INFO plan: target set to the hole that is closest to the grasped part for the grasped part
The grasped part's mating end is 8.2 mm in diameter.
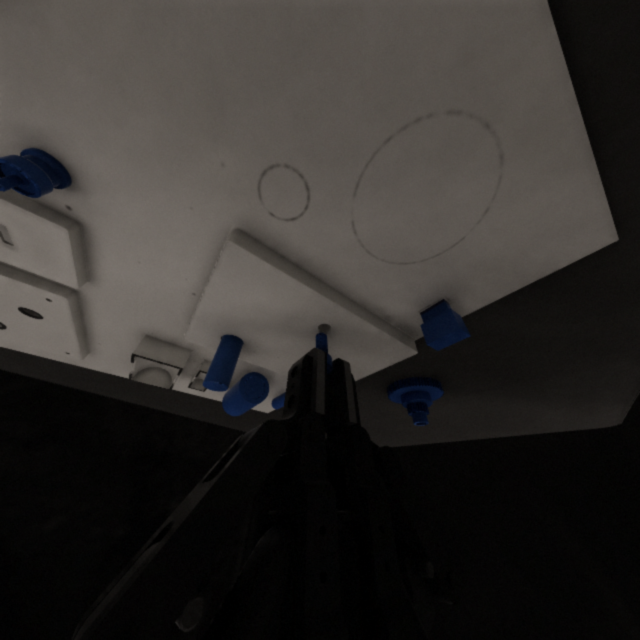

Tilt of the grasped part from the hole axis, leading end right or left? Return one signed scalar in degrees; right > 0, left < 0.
-4
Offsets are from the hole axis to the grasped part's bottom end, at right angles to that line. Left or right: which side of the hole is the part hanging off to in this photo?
left
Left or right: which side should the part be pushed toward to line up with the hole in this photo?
right
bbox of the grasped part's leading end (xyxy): [315, 332, 327, 340]
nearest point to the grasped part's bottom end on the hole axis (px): (324, 330)
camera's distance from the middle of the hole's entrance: 14.5 cm
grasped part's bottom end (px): (321, 336)
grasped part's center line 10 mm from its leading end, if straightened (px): (320, 348)
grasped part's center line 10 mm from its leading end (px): (321, 346)
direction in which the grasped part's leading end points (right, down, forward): [-0.03, -0.63, 0.77]
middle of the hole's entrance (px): (324, 328)
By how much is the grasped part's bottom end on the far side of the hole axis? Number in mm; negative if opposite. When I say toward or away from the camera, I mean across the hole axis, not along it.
7.5
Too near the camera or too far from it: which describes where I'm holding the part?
Too far from it.
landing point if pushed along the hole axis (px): (321, 334)
